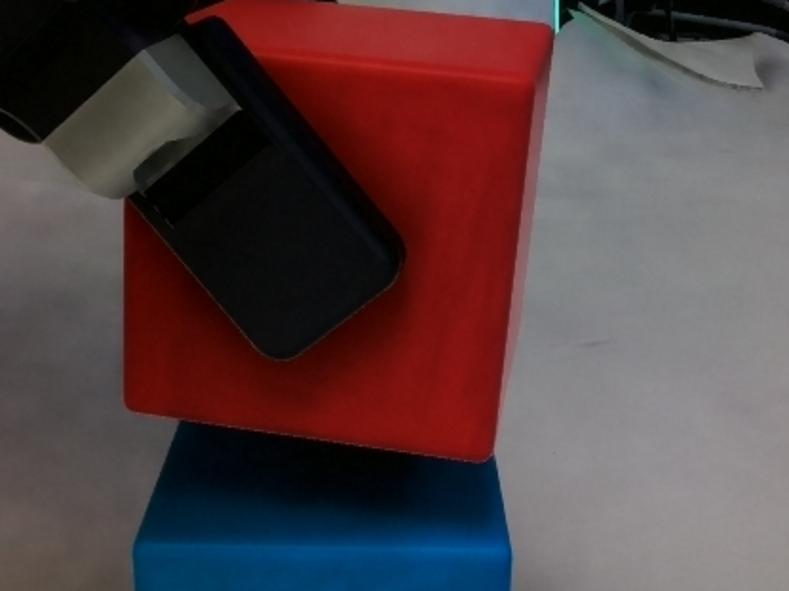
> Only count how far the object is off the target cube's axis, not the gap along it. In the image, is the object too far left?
No
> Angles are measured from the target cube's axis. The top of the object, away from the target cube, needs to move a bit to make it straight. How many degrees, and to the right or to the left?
4° to the left
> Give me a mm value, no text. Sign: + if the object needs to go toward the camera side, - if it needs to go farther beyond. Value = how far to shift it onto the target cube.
3
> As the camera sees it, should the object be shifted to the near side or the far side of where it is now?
the near side
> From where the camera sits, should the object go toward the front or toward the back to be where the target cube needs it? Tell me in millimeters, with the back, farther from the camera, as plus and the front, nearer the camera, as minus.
-3 mm
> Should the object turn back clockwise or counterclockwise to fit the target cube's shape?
counterclockwise
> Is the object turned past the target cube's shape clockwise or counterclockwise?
clockwise
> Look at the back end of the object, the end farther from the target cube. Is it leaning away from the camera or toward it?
Toward it
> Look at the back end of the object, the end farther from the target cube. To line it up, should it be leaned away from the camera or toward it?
Away
